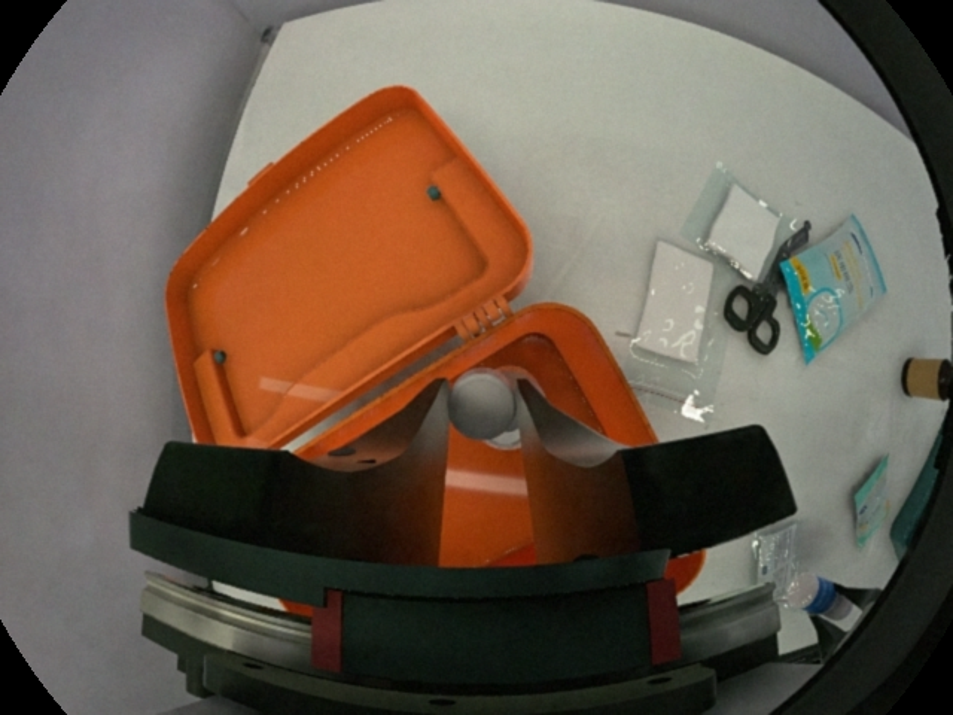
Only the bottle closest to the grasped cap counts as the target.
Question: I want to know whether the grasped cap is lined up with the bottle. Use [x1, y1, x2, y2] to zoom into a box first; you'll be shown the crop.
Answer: [380, 340, 540, 500]
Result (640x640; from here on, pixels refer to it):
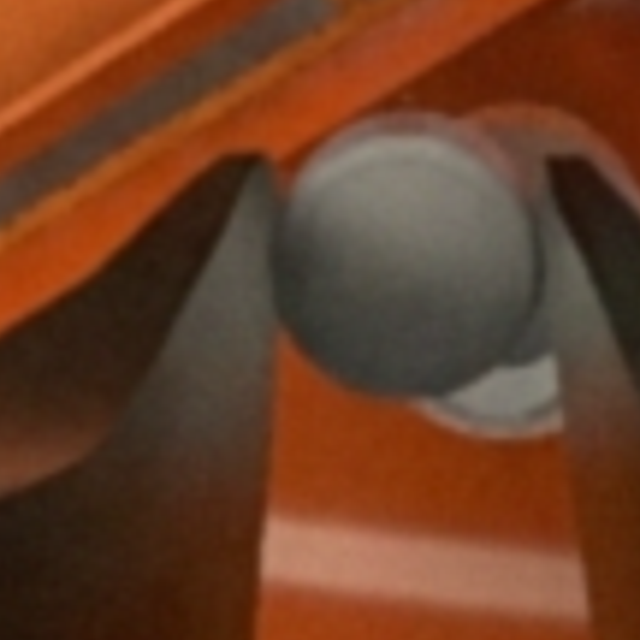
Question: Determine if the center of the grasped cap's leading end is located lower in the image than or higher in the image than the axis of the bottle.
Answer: Higher
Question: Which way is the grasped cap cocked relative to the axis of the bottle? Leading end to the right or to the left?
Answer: Left
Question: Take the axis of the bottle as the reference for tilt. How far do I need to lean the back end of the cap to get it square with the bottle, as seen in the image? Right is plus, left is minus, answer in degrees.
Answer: -4°
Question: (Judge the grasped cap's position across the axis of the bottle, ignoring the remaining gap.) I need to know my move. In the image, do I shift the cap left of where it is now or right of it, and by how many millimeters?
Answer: Right of it, 9.9 mm
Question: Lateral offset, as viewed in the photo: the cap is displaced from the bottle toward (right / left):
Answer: Left
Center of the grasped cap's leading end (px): (409, 237)
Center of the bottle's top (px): (499, 334)
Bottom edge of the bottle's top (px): (498, 430)
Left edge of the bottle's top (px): (400, 333)
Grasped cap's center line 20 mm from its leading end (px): (403, 271)
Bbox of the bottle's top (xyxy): [401, 237, 598, 429]
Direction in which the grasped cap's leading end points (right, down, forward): [0.05, -0.06, 1.00]
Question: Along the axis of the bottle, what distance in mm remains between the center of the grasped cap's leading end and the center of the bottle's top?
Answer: Can't tell exactly from nearly end-on: roughly 4 to 22 mm. A side view would help.
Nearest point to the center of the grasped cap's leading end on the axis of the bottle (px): (497, 346)
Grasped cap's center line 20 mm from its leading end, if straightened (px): (390, 264)
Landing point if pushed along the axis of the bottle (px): (415, 229)
